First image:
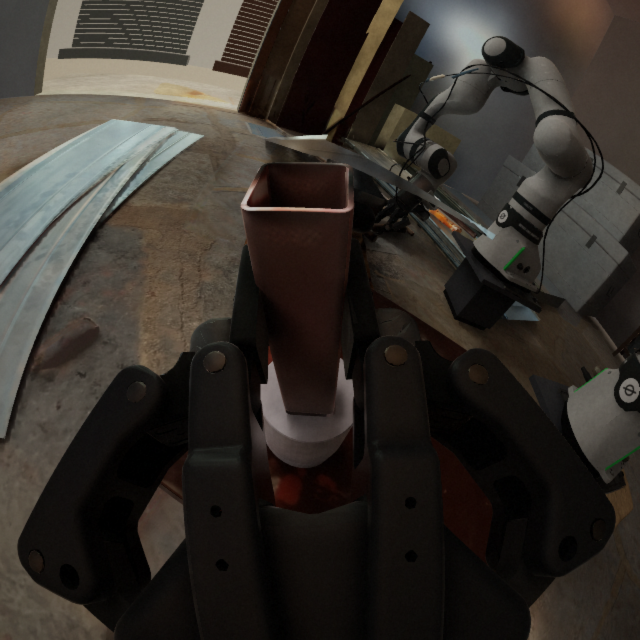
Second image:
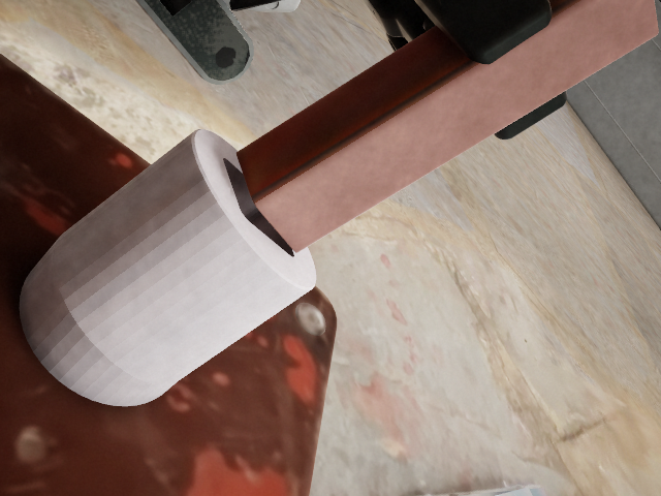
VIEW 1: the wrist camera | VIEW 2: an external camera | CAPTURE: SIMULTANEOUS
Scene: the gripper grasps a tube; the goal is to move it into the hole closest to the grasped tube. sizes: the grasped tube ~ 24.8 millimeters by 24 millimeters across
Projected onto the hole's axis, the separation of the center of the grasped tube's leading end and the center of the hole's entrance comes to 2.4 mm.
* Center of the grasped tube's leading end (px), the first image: (310, 389)
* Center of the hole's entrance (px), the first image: (310, 392)
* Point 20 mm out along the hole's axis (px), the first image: (314, 373)
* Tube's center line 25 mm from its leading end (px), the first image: (309, 364)
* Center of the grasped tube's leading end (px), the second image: (266, 202)
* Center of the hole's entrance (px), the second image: (259, 207)
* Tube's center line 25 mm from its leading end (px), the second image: (344, 154)
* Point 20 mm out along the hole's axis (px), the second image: (317, 164)
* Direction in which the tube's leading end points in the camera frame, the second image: [-0.85, 0.51, 0.13]
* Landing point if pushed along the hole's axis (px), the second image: (259, 207)
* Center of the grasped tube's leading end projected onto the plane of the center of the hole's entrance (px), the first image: (310, 391)
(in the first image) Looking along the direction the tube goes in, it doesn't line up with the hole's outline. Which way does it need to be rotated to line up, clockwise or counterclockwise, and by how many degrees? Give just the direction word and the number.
counterclockwise 3.3
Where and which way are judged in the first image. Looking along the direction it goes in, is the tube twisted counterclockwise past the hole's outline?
No.
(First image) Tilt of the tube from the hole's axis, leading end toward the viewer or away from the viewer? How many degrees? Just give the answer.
1.0° away
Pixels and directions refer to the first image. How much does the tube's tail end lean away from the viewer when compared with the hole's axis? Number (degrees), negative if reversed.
-1.0
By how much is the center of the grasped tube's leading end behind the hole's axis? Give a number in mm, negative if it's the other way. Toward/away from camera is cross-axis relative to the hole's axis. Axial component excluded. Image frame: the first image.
0.0
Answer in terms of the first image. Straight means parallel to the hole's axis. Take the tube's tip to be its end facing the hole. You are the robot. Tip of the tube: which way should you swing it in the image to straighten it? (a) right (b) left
b
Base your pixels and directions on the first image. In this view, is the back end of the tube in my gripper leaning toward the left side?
Yes
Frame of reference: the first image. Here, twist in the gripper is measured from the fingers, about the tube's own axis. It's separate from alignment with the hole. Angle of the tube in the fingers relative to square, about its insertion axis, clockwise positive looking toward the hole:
+7.9°
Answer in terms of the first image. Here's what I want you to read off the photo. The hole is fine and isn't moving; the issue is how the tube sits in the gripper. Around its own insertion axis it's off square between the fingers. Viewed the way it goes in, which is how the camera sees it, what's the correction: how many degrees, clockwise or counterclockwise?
7.9 degrees counterclockwise
